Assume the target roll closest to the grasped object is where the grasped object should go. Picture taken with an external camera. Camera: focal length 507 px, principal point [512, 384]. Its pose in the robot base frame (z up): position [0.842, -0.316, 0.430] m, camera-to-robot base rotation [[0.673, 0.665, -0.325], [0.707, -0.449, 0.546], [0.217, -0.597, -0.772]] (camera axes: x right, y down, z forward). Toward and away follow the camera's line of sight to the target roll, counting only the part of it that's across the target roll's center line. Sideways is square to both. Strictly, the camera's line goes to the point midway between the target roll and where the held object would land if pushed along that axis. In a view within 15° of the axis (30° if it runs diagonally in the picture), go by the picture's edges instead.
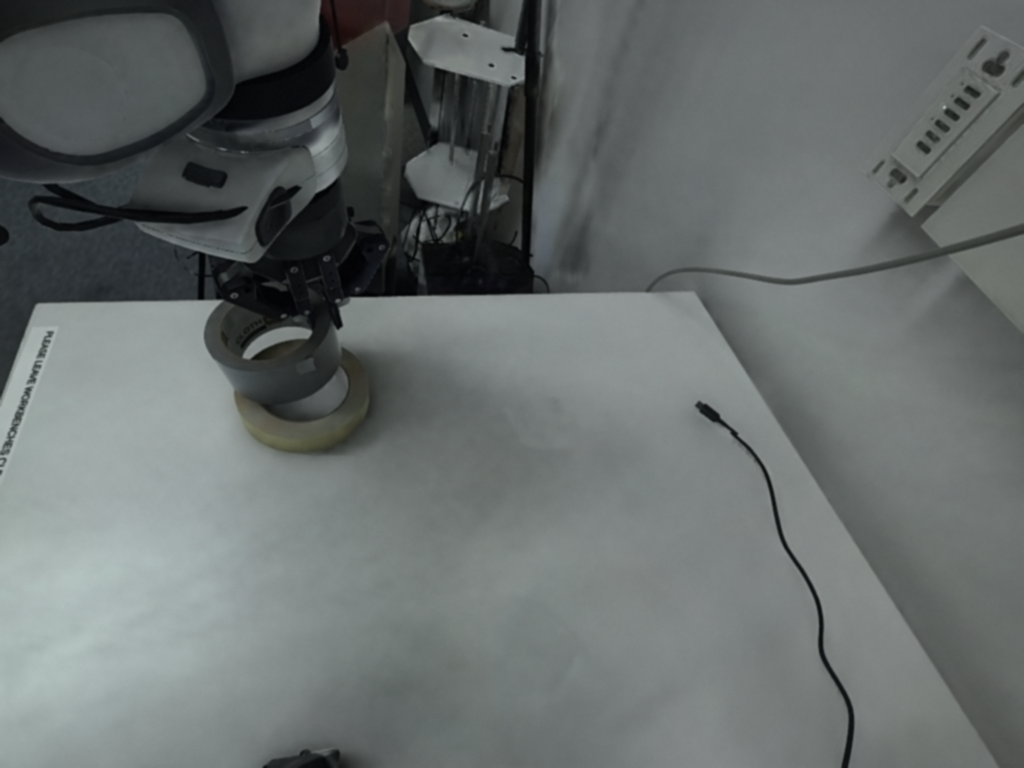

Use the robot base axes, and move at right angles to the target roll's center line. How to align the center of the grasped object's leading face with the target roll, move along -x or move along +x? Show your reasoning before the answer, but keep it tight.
Move right ≈ 11.5 mm, along [0.37, 0.93, 0.00]
Move to the far side ≈ -28.8 mm, along [-0.93, 0.37, 0.00]
x: 11.5 × 0.37 + -28.8 × -0.93 = 31.0 mm
Answer: +x
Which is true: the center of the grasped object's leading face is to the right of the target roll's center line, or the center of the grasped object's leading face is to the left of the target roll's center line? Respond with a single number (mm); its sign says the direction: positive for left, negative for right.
11.5
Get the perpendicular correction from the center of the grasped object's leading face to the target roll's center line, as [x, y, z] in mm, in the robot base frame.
[31.0, -0.1, 0.0]
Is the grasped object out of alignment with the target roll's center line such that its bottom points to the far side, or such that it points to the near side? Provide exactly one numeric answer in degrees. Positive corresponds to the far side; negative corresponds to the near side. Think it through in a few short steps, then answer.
Bottom at [285, 358]
30 mm back along its center line: [275, 337]
If it were straight, that would be at [280, 336]
The difference has a component of 0.2 px to the near side
At about 0.84 px/mm, that's 0.2 / 0.84 = 0.2 mm
Its top leans asin(0.2 / 30) = 0° that way
Answer: 0
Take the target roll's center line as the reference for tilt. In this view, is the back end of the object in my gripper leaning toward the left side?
Yes
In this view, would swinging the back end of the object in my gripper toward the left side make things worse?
Yes
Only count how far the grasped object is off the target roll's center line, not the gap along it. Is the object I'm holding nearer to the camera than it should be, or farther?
It's farther than it should be.
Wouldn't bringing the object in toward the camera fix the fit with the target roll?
Yes
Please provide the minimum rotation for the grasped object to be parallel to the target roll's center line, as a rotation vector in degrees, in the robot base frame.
[-8, 3, 0]
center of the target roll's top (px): [303, 385]
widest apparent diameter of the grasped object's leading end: 117 px
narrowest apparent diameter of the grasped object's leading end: 84 px
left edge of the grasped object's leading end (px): [226, 371]
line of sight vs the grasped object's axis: 41°
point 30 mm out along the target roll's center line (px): [300, 365]
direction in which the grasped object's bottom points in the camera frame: [-0.08, 0.56, 0.83]
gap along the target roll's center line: 7.9 mm
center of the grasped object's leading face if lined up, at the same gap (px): [303, 380]
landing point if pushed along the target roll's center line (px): [286, 363]
